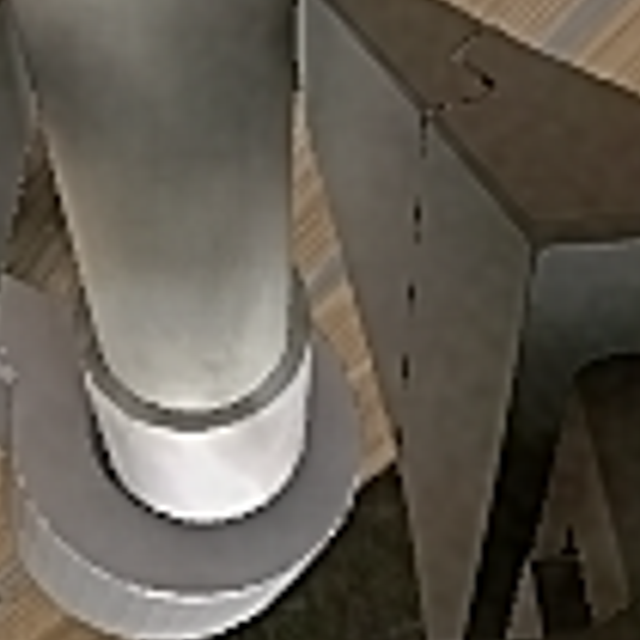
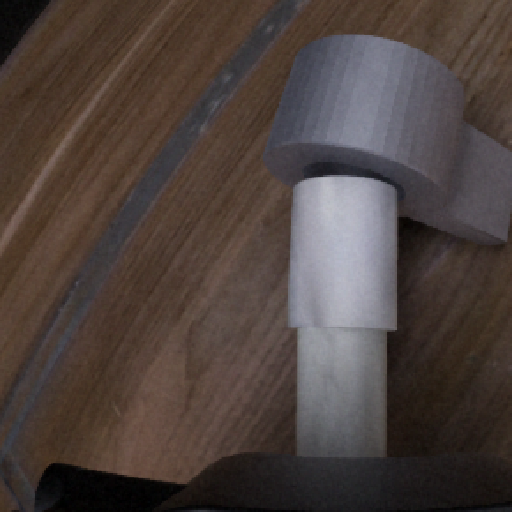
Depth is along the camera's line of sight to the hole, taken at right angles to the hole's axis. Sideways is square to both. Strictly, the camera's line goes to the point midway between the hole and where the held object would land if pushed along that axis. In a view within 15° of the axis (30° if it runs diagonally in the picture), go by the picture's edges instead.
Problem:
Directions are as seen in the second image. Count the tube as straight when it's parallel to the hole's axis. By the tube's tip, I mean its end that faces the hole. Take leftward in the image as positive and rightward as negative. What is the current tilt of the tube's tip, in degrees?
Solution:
12°
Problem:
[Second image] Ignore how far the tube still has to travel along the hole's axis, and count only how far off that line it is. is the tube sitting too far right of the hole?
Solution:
no
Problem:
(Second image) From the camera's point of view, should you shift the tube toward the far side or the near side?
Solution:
The far side
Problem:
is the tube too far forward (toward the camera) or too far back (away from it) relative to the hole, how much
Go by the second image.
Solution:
too far forward, 1.7 mm
